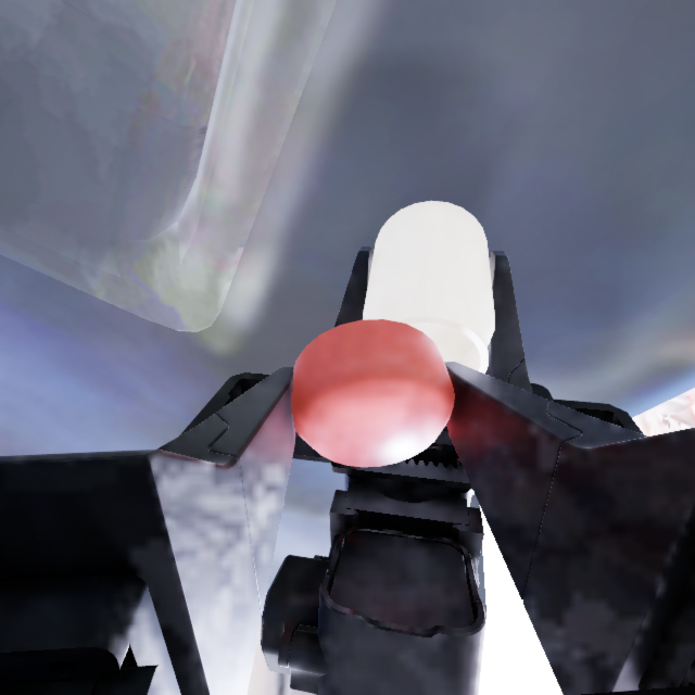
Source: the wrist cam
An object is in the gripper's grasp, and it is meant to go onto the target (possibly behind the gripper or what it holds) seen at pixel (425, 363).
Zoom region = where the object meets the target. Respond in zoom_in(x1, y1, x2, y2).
zoom_in(200, 220, 540, 560)
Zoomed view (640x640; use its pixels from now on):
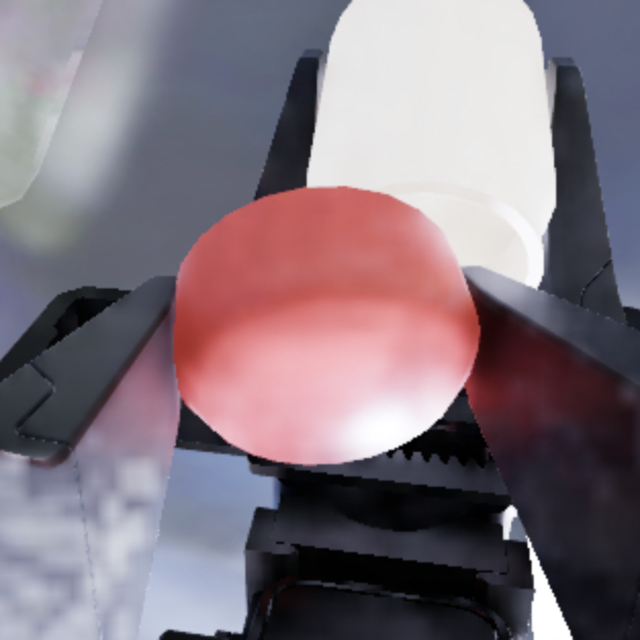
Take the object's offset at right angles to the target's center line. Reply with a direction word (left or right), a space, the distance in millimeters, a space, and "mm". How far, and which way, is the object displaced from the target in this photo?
left 15 mm
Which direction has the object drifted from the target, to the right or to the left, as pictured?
It has drifted to the left.
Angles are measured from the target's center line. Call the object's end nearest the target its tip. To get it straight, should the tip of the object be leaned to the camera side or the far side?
Lean it 4° to the camera side.
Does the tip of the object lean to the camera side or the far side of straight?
It leans to the far side, by 4°.
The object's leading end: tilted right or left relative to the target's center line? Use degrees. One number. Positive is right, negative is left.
-13
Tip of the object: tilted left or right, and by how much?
Left by 13°
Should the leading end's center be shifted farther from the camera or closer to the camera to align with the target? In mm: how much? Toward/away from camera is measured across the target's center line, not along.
Closer, 2 mm
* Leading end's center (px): (317, 299)
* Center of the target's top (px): (424, 268)
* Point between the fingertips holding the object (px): (302, 305)
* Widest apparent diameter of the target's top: 231 px
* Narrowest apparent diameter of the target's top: 154 px
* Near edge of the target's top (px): (439, 181)
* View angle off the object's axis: 47°
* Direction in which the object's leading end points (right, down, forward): [-0.07, -0.66, 0.75]
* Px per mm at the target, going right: 6.8
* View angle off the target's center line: 47°
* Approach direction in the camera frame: [0.16, -0.70, 0.69]
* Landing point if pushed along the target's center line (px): (322, 264)
